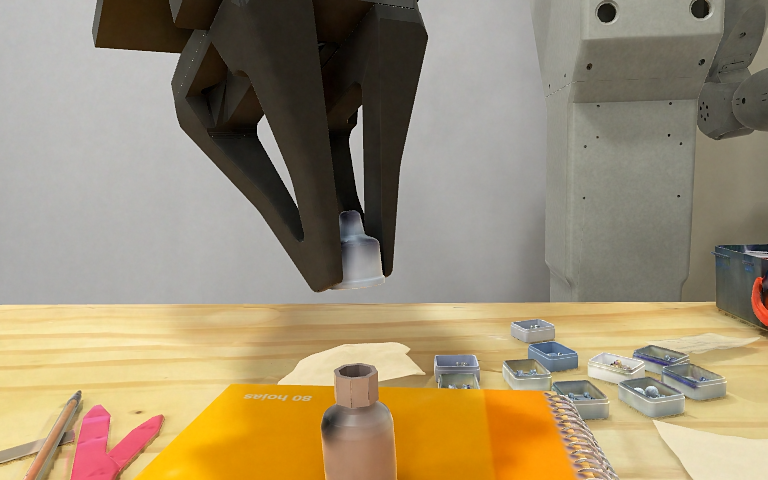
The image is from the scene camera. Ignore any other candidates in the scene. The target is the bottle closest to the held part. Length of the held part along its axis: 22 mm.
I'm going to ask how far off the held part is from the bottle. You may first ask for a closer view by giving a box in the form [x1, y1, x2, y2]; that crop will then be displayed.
[240, 140, 510, 410]
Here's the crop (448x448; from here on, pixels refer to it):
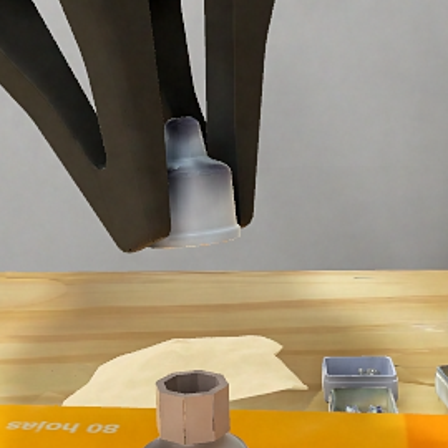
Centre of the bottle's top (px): (191, 383)
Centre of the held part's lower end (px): (193, 241)
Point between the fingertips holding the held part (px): (188, 238)
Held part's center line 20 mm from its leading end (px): (181, 129)
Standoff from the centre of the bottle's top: 23.0 mm
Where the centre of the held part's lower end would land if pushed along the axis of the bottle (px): (198, 365)
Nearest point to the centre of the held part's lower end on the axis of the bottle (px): (187, 252)
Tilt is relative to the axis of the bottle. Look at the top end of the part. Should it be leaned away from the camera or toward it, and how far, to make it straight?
Toward the camera, 6.0 degrees
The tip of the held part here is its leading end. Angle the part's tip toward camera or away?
away
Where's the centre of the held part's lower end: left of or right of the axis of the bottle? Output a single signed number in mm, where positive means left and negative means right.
-1.2
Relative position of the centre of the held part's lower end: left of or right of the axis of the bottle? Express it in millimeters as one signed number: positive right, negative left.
1.2
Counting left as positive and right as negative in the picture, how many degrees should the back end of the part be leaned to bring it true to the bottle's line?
-4.4°
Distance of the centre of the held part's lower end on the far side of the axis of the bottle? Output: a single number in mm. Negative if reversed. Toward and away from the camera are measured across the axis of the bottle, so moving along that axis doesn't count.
8.5
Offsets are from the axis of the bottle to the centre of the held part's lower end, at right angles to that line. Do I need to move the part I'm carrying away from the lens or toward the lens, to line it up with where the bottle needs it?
I need to move it toward the lens.
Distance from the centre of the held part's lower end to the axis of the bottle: 8.6 mm
